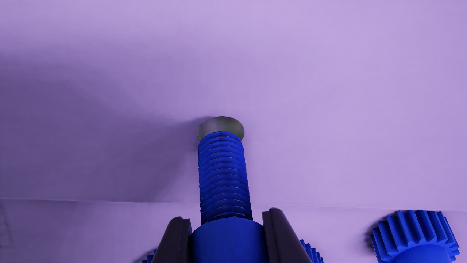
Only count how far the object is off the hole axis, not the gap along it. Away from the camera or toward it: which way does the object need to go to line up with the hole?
away

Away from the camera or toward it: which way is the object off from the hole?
toward
